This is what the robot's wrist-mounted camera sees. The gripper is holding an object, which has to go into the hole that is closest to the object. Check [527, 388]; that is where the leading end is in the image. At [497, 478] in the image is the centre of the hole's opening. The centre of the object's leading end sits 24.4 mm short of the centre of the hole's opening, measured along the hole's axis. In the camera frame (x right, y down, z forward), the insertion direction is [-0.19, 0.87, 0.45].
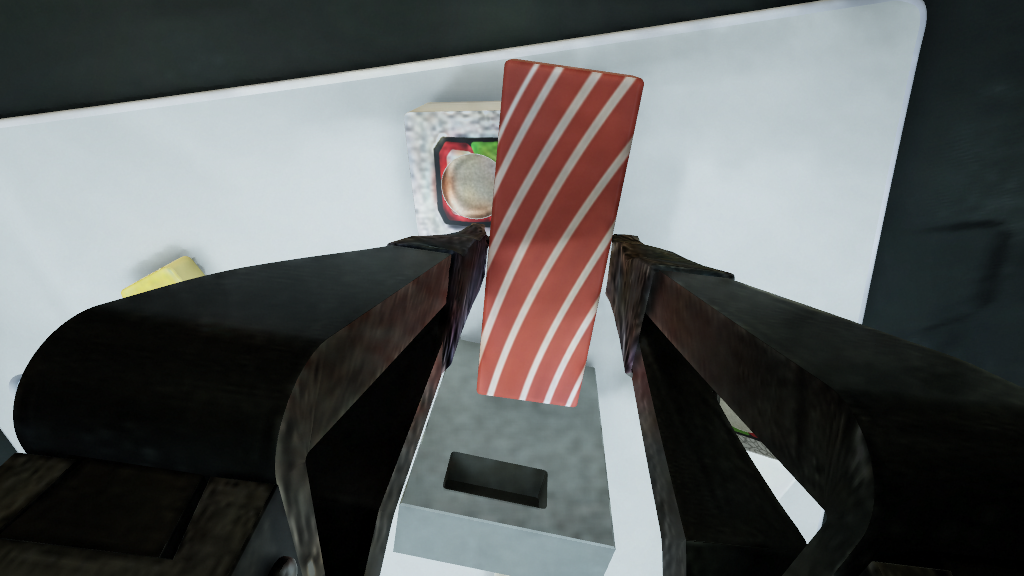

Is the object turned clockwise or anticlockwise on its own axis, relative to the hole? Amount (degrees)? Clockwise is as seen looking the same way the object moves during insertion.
0 degrees
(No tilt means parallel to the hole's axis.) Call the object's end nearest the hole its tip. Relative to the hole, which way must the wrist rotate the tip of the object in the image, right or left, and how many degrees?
Left, 5 degrees
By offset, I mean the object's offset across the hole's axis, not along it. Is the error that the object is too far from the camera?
Yes
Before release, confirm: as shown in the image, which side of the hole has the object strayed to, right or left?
Right
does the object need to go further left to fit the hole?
yes
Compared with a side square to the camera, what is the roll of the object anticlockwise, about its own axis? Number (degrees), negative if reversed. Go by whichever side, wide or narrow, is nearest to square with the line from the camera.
+2
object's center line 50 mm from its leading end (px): [555, 198]
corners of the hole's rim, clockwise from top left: [451, 450], [547, 470], [546, 509], [442, 488]
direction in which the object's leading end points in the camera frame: [-0.11, 0.89, 0.45]
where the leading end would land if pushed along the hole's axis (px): [509, 457]
